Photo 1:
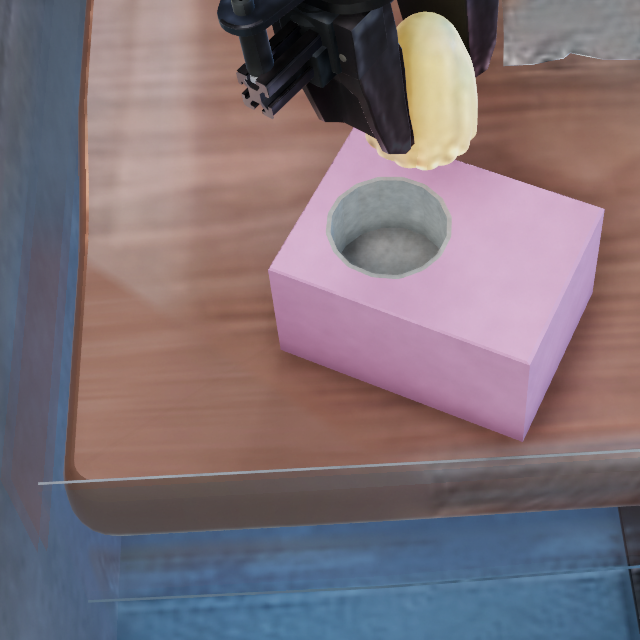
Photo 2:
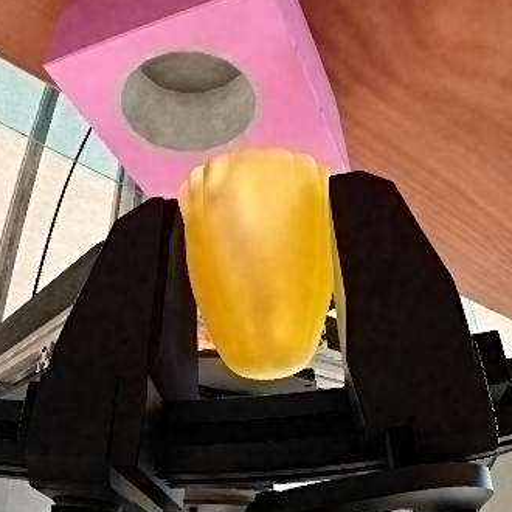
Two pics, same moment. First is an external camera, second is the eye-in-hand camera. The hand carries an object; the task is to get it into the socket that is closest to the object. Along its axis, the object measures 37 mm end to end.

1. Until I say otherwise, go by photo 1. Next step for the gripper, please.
Swing the object's rear end 4 degrees to the left and 3 degrees further from the camera, pivoting on its leading end. Shift the object 9 mm to the left and 12 mm nearer to the camera. Then slide it straight in.
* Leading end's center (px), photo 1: (418, 123)
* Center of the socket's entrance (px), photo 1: (388, 226)
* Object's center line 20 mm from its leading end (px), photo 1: (423, 74)
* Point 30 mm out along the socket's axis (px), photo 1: (385, 157)
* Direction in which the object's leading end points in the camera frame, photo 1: [-0.01, 0.50, 0.86]
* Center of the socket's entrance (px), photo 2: (187, 105)
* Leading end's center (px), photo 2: (255, 192)
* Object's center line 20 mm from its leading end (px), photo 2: (262, 284)
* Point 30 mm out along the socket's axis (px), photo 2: (182, 208)
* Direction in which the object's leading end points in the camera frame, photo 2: [-0.04, -0.77, 0.63]
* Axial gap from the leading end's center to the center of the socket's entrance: 29 mm
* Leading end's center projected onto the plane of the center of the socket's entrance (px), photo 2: (250, 94)
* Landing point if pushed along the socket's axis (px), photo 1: (419, 190)
